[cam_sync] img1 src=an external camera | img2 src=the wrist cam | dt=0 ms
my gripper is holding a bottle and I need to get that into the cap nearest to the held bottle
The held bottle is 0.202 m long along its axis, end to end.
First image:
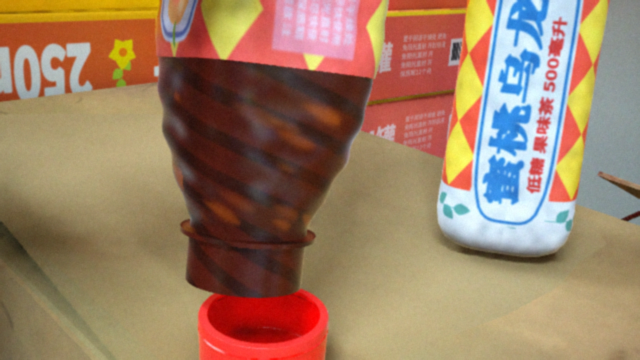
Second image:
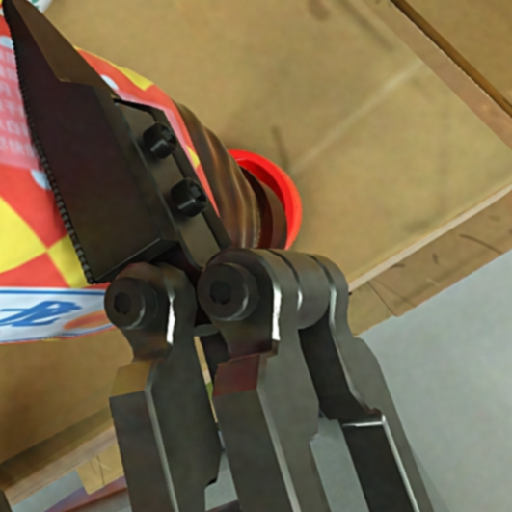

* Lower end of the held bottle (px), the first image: (243, 280)
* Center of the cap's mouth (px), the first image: (263, 312)
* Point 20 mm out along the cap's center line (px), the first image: (266, 253)
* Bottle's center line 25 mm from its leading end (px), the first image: (251, 196)
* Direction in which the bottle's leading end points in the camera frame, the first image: [-0.10, 0.99, 0.11]
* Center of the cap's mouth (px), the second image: (231, 208)
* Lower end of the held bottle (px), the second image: (235, 228)
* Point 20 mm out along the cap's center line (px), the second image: (213, 206)
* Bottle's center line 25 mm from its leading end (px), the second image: (192, 221)
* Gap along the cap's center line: 0.013 m
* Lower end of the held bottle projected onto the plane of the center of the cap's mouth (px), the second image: (246, 228)
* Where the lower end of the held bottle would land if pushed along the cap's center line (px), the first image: (242, 320)
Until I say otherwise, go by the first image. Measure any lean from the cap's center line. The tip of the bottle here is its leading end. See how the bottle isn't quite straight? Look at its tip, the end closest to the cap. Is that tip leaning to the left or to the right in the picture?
Left
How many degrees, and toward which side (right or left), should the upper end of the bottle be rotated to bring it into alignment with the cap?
3.5° to the left
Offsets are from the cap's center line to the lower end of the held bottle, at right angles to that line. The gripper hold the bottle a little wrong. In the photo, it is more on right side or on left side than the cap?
Left side
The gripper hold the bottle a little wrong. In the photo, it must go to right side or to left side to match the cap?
Right side
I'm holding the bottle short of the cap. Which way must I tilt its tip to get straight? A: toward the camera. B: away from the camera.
B
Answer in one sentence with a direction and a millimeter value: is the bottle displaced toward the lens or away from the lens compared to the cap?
It is displaced 5 mm toward the lens.
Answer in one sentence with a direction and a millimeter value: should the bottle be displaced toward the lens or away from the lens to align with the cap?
It should be displaced 5 mm away from the lens.
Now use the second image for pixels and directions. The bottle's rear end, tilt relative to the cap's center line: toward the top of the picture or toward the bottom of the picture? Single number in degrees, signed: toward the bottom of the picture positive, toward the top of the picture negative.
-3.5
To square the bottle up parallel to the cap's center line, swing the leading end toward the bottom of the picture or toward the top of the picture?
Up
